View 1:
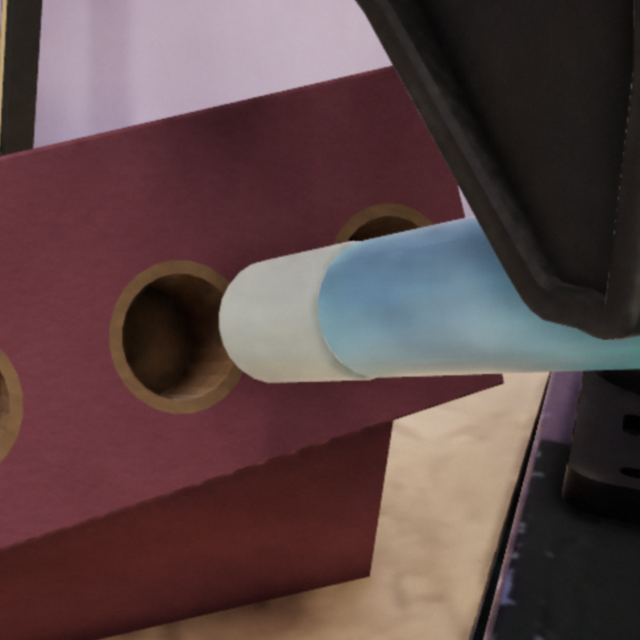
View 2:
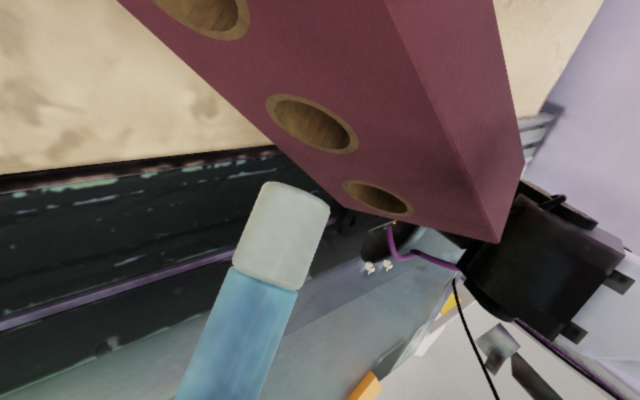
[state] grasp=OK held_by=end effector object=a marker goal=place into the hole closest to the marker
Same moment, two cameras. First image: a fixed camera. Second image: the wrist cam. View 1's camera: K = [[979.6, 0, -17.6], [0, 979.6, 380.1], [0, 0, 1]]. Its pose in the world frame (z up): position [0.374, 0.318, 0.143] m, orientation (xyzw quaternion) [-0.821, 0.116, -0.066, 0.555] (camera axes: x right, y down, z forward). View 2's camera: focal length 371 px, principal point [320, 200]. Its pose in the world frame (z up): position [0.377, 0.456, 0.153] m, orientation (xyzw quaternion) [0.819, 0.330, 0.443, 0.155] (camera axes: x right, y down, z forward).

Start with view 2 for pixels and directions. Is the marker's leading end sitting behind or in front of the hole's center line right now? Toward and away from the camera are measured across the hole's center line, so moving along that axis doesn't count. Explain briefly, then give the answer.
View 2: leading end at [298, 193], hole at [311, 126]
View 1: leading end at [265, 322], hole at [181, 337]
Let g be the gap along the axis, d the offset away from view 2's camera, and s the offset to the right in view 2
s ≈ 5.0 mm
In view 2 it looks 18.3 mm out along the axis: 0.92 g + 0.4 d - 0.01 s = 18.3
In view 1 it looks -1.0 mm across the axis (down is positive): 0.58 d - 0.81 s = -1.0
Solving: g = 17.7 mm, d = 5.3 mm
=> behind
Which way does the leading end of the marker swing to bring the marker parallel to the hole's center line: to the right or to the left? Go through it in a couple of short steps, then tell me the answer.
Leading end at [298, 193]
50 mm back along its center line: [228, 368]
If it were straight, that would be at [215, 368]
The difference has a component of 13.0 px to the right
At about 3.9 px/mm, that's 13.0 / 3.9 = 3.3 mm
Its tail end leans asin(3.3 / 50) = 4° that way, so its leading end points to the left
=> right
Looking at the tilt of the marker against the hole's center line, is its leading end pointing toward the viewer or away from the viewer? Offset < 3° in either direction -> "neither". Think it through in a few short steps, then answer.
If it were straight, the marker would be seen about 77° from end-on
It's seen about 81° from end-on
Its tail end leans 81 - 77 = 4° away from the viewer, so its leading end points toward the viewer
=> toward
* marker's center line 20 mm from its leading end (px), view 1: [347, 312]
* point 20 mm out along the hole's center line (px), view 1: [234, 331]
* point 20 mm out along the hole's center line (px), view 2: [280, 189]
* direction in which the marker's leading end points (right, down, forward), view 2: [0.36, -0.92, 0.16]
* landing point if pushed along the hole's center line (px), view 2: [324, 141]
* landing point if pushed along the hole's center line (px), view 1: [216, 328]
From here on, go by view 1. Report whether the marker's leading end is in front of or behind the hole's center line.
behind
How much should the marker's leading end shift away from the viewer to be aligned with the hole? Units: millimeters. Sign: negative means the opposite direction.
-7.2
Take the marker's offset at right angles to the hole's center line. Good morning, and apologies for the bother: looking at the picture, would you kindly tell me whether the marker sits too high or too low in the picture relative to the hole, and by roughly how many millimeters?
Too high, by 1.0 mm
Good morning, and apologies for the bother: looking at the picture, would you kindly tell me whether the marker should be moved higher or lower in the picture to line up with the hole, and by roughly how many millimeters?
Lower, by 1.0 mm
